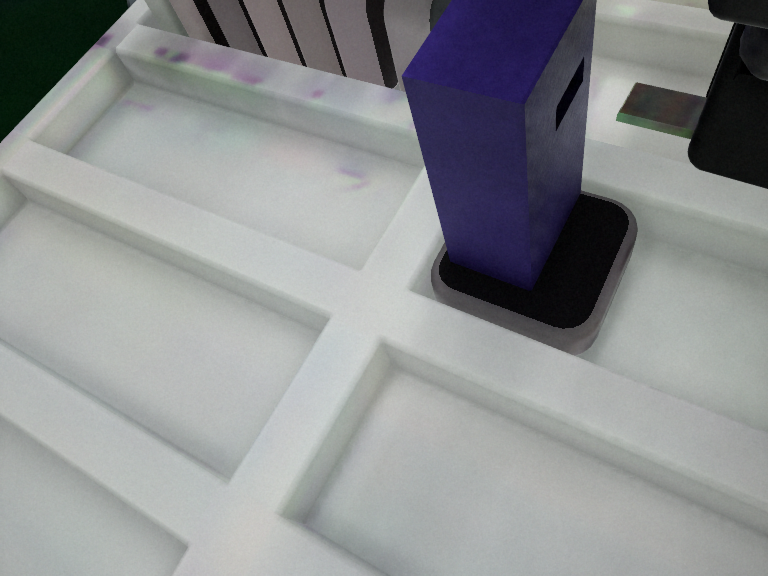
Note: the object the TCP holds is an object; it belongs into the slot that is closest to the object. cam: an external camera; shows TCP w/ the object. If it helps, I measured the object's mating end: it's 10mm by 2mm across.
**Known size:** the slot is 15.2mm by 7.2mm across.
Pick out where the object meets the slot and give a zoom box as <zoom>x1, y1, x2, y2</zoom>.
<zoom>500, 0, 700, 200</zoom>
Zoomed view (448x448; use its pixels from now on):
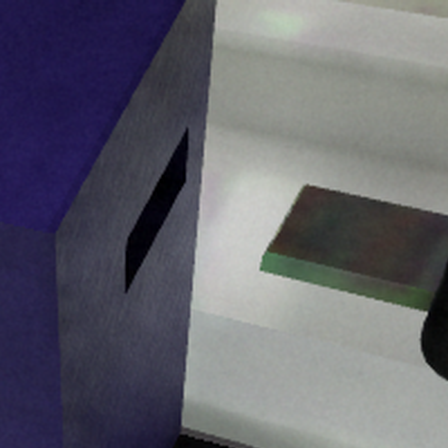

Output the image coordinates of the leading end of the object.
(281, 225)

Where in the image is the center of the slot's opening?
(156, 210)

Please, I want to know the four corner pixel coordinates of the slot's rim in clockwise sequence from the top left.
(189, 123), (185, 181), (124, 296), (125, 242)

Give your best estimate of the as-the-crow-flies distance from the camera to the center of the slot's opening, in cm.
14.1 cm

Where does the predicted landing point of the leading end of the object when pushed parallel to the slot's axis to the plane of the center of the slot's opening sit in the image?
(152, 197)

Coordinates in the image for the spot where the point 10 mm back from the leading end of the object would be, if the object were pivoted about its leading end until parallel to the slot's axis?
(400, 251)

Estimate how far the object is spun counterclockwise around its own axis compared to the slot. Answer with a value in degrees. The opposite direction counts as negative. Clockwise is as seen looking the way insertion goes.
-7

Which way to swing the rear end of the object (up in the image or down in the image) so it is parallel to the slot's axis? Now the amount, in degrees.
Up, 1 degree

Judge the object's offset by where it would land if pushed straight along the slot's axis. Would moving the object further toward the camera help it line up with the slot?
No

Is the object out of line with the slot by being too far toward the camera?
Yes
